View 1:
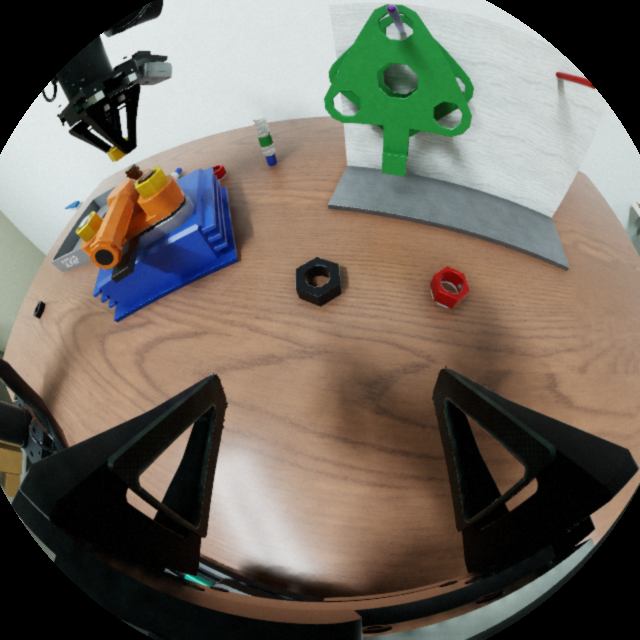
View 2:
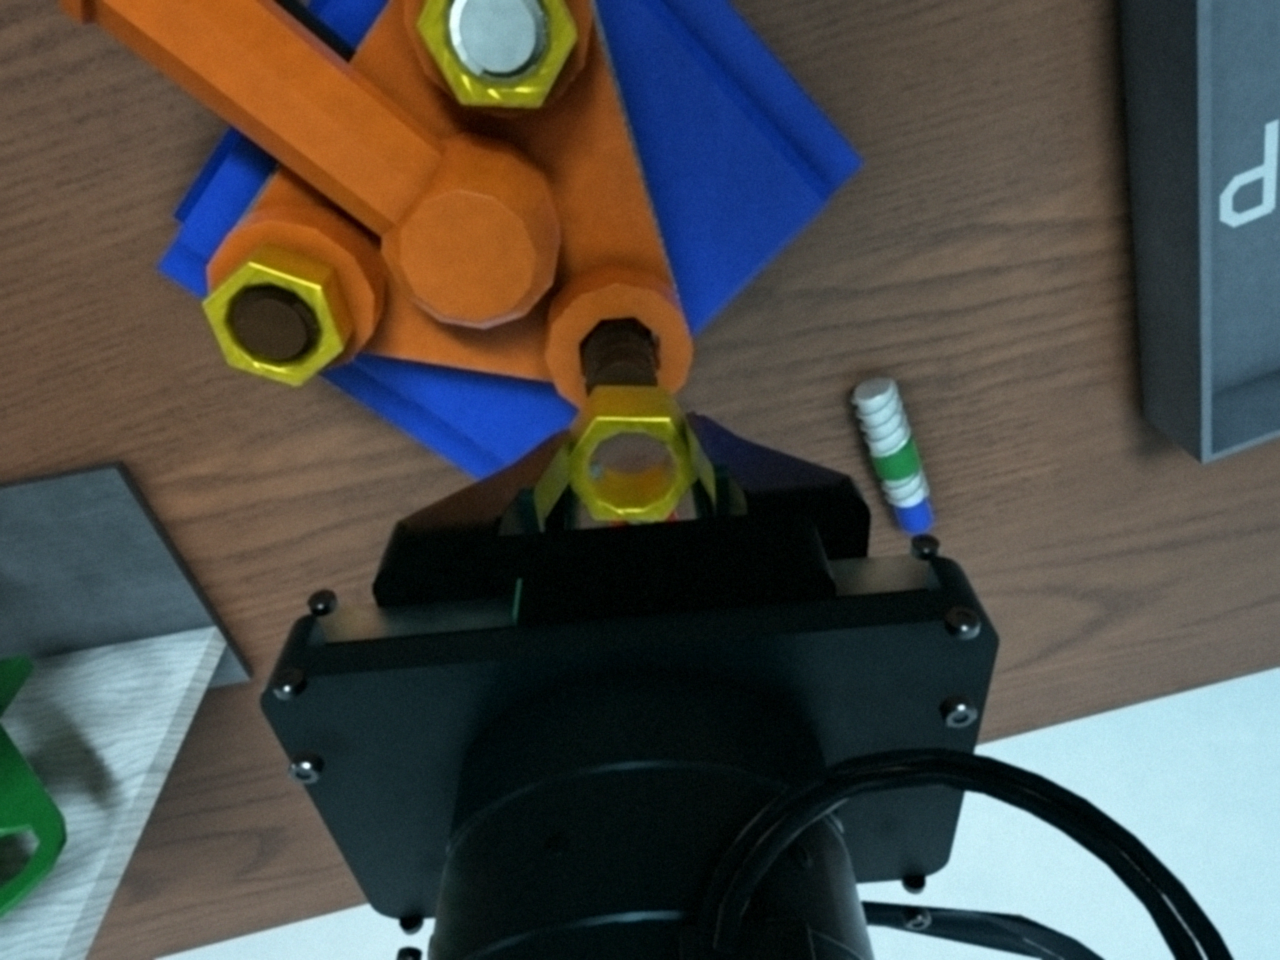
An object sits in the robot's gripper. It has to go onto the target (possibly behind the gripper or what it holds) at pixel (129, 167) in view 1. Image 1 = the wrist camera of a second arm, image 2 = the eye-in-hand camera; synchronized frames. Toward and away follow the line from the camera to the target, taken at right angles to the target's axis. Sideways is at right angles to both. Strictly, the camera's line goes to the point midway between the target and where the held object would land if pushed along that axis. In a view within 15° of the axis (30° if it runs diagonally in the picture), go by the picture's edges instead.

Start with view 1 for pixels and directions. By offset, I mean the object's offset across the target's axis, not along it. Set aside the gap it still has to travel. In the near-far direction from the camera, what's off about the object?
It's too far from the camera.
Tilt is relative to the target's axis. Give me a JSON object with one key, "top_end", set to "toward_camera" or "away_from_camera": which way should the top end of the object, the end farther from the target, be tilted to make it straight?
{"top_end": "away_from_camera"}
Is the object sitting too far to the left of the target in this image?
No
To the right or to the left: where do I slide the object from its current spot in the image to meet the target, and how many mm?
To the left, 2.9 mm
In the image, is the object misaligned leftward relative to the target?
No
